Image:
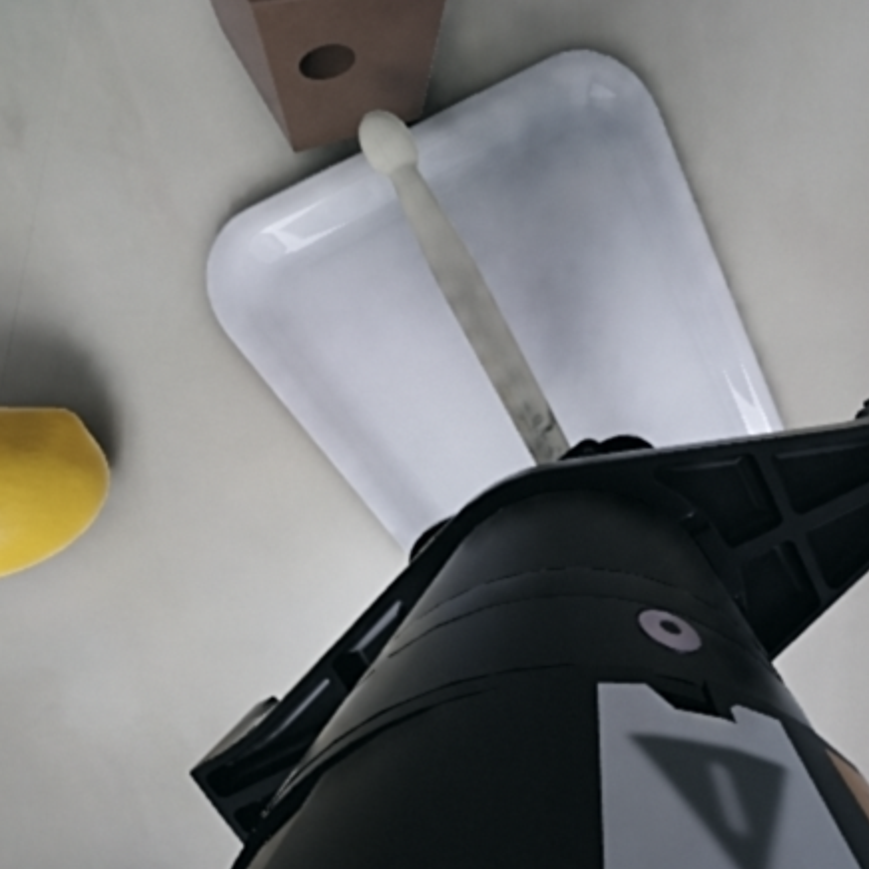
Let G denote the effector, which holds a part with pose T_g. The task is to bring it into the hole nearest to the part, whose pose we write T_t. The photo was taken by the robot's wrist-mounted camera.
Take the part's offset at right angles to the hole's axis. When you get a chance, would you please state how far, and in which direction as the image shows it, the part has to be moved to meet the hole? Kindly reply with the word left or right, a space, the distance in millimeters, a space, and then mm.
left 4 mm

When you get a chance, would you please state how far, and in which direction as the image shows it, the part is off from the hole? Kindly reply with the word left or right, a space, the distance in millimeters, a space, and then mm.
right 4 mm

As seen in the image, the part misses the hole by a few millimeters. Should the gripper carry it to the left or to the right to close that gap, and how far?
To the left, 4 mm

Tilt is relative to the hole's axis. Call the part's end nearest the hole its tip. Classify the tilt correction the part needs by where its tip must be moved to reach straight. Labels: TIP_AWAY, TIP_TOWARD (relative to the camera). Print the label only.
TIP_TOWARD

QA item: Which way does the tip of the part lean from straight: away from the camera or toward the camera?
The tip leans 3.2° away from the camera.
